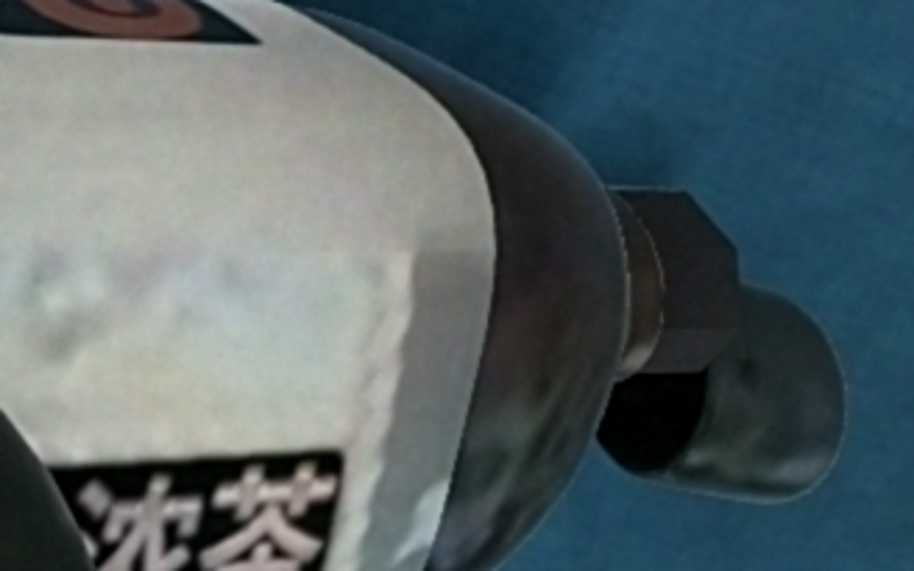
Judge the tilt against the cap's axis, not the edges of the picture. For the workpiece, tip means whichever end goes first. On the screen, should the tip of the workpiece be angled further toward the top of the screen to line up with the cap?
No

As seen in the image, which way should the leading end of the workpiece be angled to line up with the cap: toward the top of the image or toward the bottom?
bottom

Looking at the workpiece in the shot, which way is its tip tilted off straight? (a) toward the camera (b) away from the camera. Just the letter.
b

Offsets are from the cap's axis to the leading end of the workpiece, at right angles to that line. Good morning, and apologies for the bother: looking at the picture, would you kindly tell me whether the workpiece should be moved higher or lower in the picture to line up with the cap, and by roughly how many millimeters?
Lower, by 12.0 mm

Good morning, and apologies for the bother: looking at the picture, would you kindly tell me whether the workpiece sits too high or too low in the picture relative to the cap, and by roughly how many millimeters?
Too high, by 12.0 mm

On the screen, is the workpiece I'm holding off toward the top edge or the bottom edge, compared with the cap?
top

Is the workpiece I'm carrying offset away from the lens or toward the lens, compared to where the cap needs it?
It's offset toward the lens.
